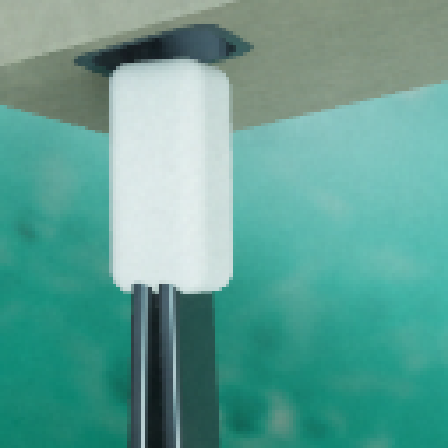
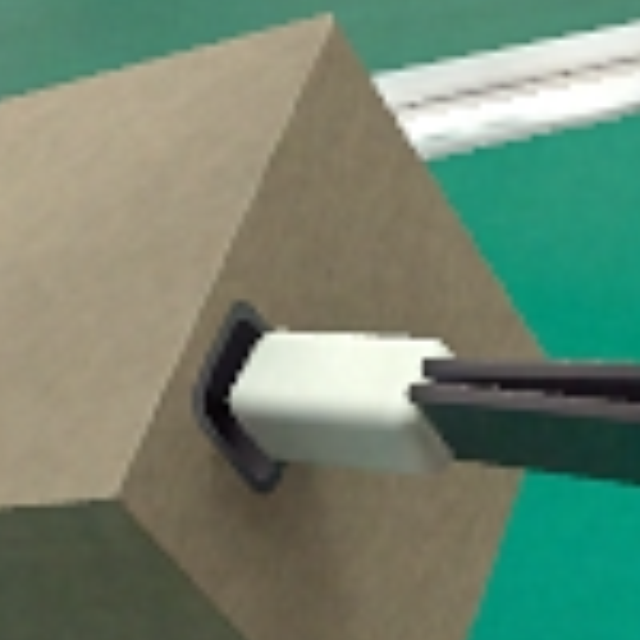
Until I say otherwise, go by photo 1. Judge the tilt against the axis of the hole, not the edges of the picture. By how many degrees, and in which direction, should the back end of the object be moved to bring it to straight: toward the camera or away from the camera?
5°, toward the camera
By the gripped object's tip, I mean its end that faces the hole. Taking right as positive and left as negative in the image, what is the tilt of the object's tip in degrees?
8°
